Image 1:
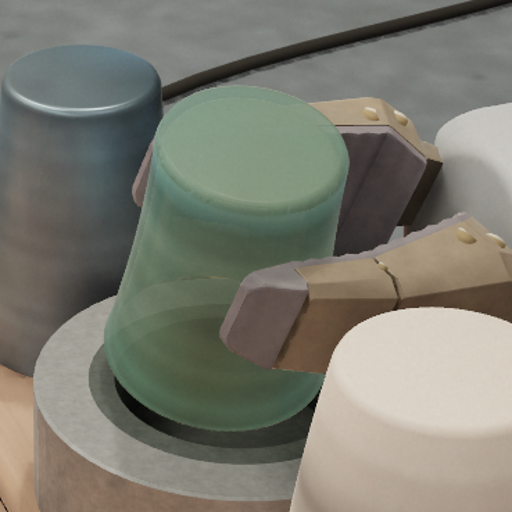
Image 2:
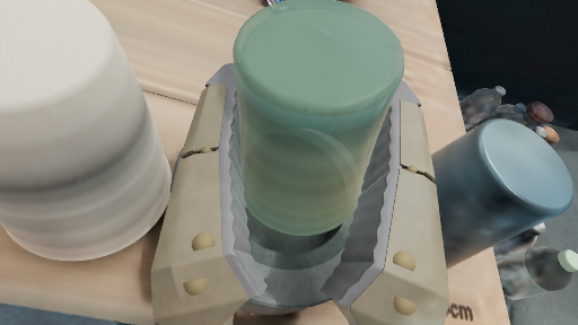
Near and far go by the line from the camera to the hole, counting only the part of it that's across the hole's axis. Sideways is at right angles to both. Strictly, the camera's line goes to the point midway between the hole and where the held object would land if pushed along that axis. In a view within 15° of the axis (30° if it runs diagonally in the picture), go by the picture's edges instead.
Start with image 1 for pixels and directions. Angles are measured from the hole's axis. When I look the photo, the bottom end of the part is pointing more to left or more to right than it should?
left

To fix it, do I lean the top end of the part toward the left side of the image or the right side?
Left side

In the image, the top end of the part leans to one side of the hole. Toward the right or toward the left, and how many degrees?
Toward the right, 6°

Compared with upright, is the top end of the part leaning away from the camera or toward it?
toward

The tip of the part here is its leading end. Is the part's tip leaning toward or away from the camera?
It's leaning away from the camera.

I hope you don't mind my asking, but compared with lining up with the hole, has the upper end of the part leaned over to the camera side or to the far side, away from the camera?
Camera side

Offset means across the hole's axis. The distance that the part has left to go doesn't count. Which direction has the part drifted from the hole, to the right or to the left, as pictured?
It has drifted to the left.

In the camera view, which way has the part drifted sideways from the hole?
To the left

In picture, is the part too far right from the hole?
No

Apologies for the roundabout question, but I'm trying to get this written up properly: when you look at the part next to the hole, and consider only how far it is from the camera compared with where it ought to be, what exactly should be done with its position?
Move it closer to the camera

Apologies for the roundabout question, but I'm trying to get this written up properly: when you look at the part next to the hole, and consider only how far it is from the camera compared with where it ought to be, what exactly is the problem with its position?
It's too far from the camera
